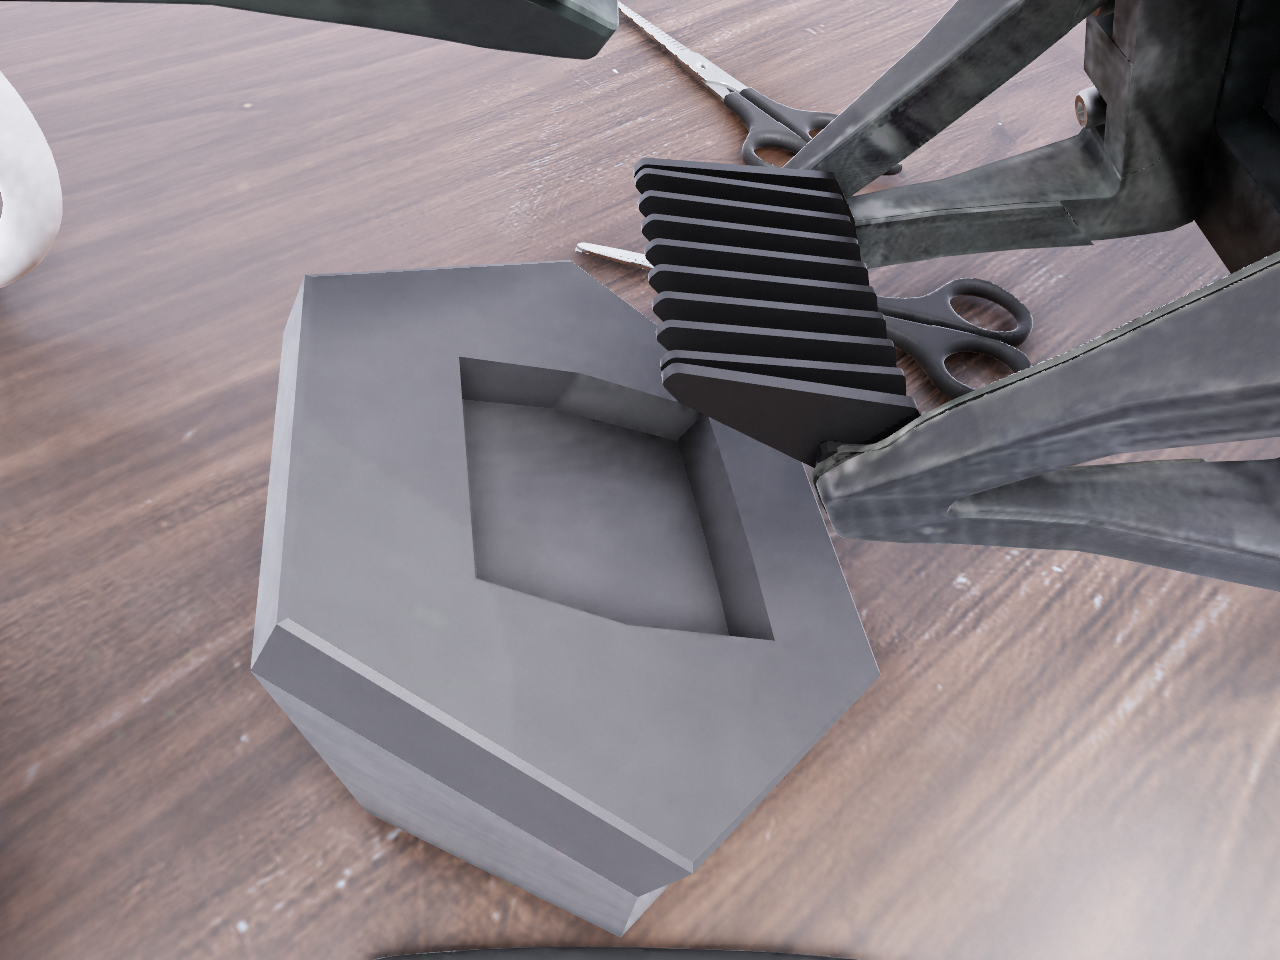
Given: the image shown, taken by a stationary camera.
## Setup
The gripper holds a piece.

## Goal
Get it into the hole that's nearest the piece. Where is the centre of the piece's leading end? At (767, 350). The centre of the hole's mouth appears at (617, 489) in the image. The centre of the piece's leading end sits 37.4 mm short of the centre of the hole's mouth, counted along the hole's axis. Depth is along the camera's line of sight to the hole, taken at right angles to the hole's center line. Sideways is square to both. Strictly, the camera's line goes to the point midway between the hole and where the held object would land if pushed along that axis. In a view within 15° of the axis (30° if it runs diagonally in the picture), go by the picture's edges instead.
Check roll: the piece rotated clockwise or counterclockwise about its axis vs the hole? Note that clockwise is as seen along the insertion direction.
clockwise

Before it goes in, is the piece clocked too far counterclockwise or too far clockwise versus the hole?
clockwise

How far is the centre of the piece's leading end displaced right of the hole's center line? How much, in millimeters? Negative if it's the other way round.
+2.1

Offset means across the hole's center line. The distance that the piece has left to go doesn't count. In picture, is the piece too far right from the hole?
Yes

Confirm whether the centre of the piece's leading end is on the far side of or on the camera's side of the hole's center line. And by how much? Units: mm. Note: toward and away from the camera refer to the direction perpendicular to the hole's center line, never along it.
4.4 mm to the far side

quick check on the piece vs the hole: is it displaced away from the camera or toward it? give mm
away from the camera, 4.4 mm

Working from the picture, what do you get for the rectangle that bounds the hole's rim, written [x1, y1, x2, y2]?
[457, 336, 777, 641]

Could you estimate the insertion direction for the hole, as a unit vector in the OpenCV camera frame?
[-0.54, 0.56, 0.63]

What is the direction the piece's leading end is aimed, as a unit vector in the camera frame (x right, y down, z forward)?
[-0.65, 0.46, 0.60]

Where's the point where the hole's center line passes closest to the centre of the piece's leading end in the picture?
(748, 350)

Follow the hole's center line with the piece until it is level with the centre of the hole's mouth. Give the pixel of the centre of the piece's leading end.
(637, 485)

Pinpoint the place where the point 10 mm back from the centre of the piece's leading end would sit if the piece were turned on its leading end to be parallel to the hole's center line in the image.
(811, 304)
